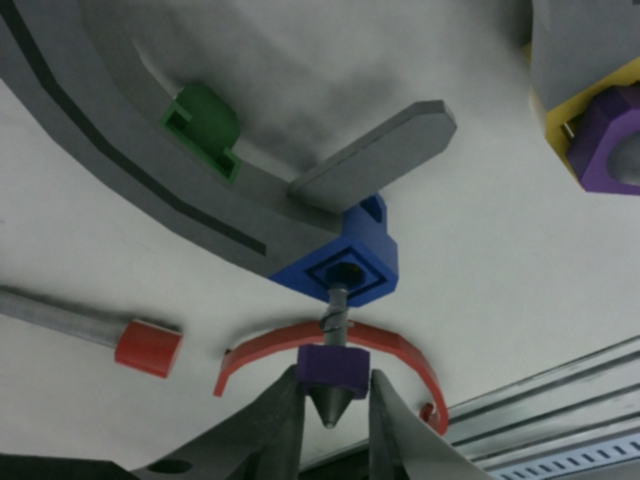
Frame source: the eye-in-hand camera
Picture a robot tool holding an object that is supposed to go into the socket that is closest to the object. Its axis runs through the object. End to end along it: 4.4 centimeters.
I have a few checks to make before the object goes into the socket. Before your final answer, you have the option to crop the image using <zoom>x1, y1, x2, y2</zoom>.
<zoom>270, 250, 420, 400</zoom>
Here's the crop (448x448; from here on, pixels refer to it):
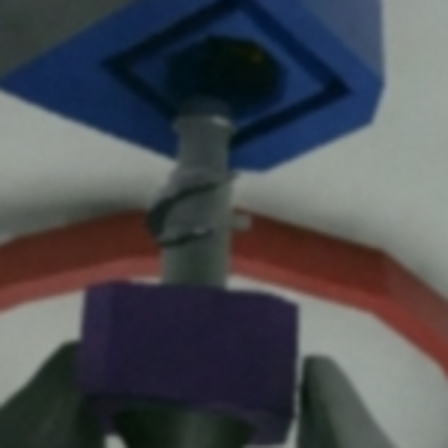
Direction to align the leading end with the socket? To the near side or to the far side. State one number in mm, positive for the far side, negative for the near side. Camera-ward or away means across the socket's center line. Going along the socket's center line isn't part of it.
-2.5
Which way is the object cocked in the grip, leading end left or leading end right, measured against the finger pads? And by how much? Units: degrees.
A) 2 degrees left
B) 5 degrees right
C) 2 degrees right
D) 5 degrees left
C
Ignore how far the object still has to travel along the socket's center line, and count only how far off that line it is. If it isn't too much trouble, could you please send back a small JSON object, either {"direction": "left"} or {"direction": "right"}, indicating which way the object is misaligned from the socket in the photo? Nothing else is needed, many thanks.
{"direction": "left"}
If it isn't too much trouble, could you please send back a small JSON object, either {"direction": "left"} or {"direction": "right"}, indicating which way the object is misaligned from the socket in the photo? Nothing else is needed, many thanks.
{"direction": "left"}
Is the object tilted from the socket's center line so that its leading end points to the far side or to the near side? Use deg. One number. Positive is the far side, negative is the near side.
-17
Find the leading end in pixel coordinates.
(206, 105)
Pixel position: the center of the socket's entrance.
(225, 78)
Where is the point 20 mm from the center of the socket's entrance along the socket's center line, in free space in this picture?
(214, 229)
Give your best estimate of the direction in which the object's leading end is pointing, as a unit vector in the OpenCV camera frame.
[0.08, -0.87, 0.48]
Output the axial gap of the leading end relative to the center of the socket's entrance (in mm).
1.9 mm
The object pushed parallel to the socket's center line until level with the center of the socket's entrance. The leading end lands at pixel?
(207, 92)
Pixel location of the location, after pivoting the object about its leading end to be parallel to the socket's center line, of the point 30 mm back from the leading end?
(185, 346)
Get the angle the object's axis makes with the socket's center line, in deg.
17 degrees
